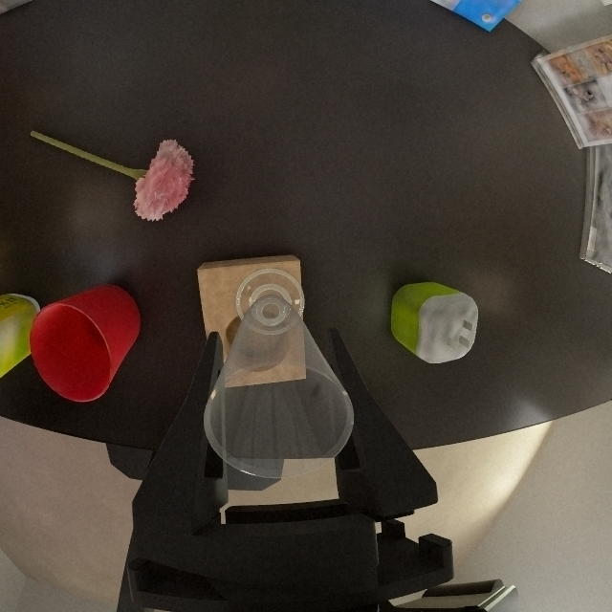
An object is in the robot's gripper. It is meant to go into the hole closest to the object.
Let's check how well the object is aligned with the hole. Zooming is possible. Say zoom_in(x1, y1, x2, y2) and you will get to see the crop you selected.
zoom_in(110, 190, 430, 510)
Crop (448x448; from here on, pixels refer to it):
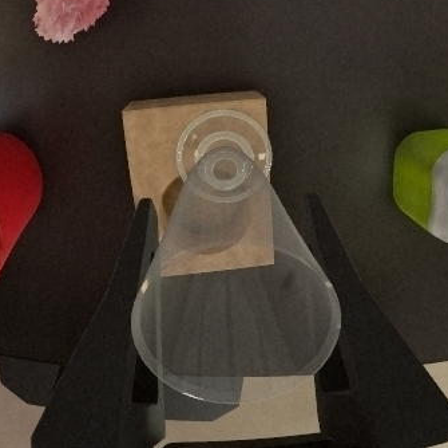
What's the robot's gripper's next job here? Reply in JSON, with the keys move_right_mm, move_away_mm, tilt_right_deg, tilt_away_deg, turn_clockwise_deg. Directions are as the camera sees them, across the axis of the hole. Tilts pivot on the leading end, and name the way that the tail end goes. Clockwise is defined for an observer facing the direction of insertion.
{"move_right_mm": -15.7, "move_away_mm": 31.2, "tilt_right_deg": 3, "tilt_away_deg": 1, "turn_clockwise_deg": 0}
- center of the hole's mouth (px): (205, 213)
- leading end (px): (224, 156)
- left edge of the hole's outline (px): (159, 221)
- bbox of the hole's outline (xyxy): [158, 167, 252, 254]
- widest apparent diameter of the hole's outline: 94 px
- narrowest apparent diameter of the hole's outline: 87 px
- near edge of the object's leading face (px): (216, 108)
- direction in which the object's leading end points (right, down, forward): [-0.13, -0.28, 0.95]
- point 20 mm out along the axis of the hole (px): (207, 227)
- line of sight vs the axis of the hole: 23 degrees
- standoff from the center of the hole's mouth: 1.8 mm
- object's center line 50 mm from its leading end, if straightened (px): (233, 187)
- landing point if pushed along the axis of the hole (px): (223, 155)
